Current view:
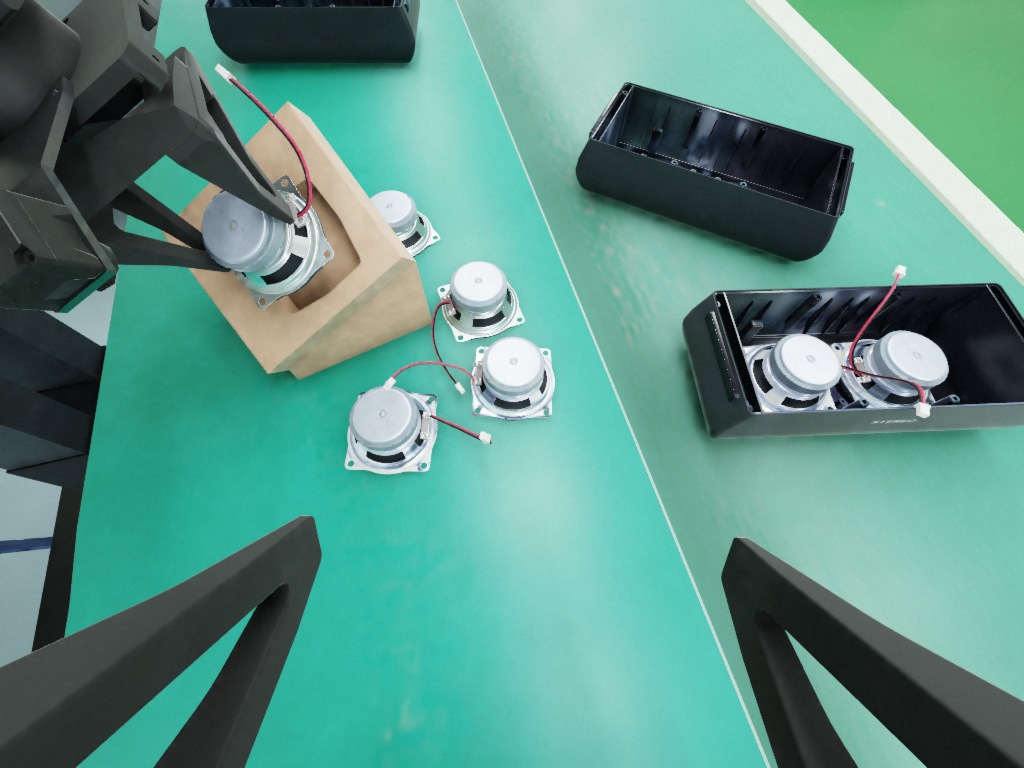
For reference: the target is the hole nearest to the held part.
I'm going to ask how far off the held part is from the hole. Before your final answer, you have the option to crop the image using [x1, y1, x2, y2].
[150, 110, 440, 400]
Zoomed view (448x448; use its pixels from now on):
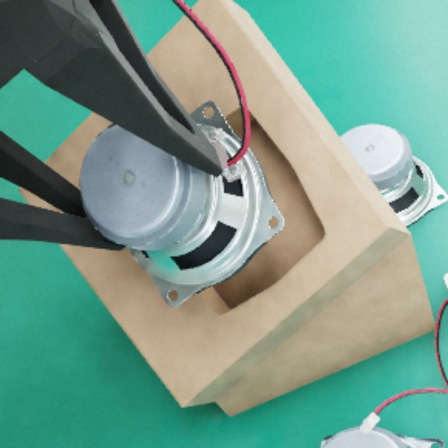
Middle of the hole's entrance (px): (231, 213)
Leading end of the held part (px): (196, 207)
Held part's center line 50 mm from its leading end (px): (93, 164)
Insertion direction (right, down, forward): [0.16, -0.14, 0.98]
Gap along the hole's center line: 17.4 mm
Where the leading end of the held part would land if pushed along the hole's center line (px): (223, 213)
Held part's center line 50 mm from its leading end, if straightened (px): (95, 182)
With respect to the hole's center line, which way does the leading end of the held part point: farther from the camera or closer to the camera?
Closer
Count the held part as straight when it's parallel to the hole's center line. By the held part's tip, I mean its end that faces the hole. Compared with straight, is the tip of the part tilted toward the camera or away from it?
The tip is tilted 2° toward the camera.
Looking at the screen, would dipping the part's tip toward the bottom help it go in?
No
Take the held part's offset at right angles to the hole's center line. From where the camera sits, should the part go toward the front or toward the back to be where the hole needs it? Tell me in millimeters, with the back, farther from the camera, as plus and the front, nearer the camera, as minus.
-3.5 mm
